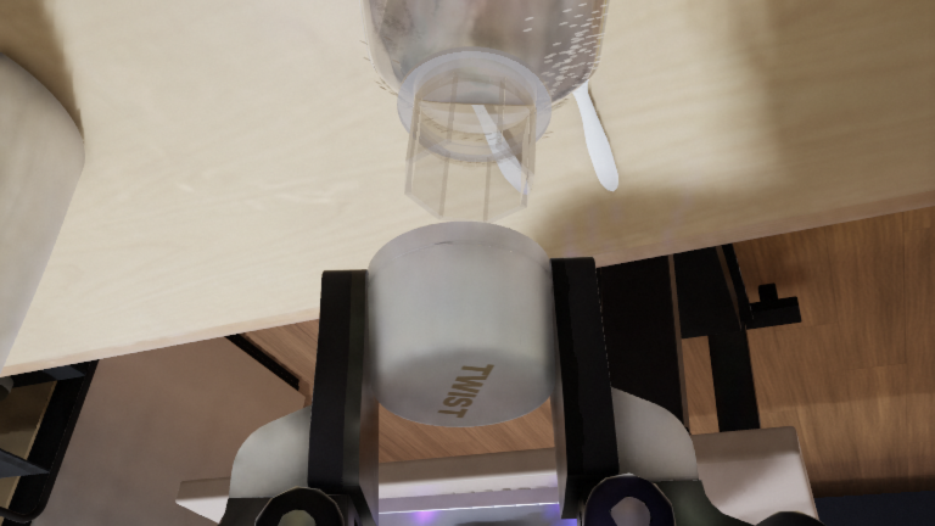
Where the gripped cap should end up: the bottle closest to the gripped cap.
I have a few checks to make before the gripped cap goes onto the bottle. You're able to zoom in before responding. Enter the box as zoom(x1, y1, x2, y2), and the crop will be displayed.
zoom(310, 66, 770, 526)
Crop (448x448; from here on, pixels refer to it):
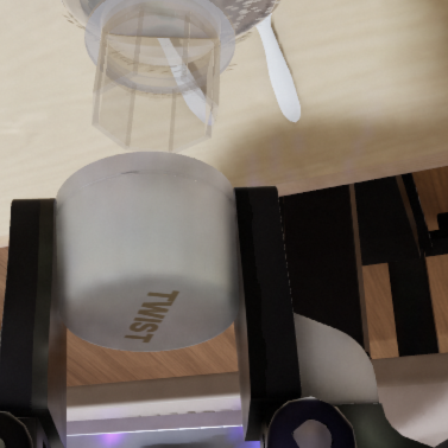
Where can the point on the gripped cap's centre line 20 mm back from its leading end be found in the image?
(148, 307)
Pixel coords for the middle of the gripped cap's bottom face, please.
(145, 206)
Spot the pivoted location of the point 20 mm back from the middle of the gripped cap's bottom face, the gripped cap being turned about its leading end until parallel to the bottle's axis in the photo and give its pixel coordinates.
(136, 308)
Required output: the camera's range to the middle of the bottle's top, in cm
15.9 cm
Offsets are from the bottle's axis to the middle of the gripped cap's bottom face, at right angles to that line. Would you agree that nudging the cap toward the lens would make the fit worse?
Yes
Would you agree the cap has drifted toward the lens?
Yes
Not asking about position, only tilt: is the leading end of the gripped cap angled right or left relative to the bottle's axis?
Left
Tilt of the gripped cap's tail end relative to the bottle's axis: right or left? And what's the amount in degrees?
Right, 6°
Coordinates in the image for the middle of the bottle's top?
(154, 115)
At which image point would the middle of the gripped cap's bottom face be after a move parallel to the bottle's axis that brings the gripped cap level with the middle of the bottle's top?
(155, 98)
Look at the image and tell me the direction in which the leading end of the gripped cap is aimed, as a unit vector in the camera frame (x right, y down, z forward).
[-0.03, -0.82, 0.58]
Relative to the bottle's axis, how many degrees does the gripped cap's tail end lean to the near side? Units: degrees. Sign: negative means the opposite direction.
1
